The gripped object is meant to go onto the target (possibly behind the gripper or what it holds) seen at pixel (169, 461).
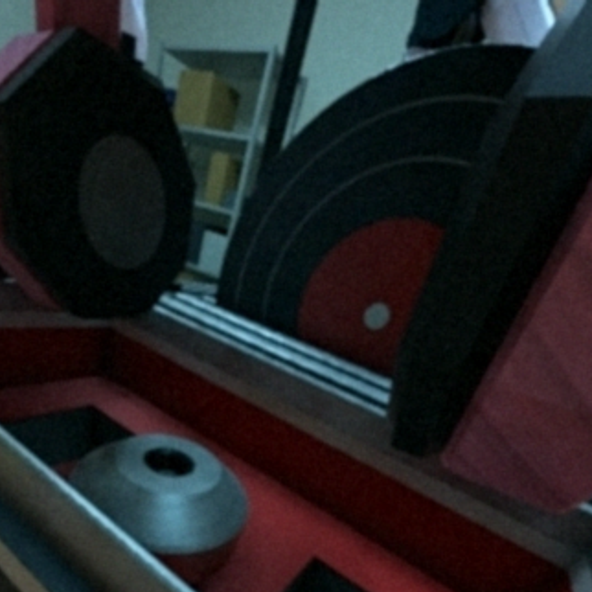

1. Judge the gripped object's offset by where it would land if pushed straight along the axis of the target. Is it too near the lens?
No

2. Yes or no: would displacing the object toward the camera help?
Yes

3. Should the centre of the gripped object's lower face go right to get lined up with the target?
No

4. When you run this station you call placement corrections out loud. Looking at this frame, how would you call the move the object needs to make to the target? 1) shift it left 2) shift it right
1

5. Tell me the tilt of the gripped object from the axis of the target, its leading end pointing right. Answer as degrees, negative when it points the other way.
4

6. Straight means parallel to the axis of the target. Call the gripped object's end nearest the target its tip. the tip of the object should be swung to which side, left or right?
left

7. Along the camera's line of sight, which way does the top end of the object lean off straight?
Away from the camera

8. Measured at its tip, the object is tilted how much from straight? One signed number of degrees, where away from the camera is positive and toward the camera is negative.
-2°

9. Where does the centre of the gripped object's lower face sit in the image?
(230, 363)

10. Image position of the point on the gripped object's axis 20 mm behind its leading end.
(253, 245)

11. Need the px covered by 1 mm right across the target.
4.9

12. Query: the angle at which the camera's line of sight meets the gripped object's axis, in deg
76

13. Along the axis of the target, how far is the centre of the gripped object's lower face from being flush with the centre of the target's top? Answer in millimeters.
21 mm

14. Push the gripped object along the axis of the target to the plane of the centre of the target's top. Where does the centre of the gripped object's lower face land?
(206, 453)

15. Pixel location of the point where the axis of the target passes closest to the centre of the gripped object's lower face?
(190, 363)
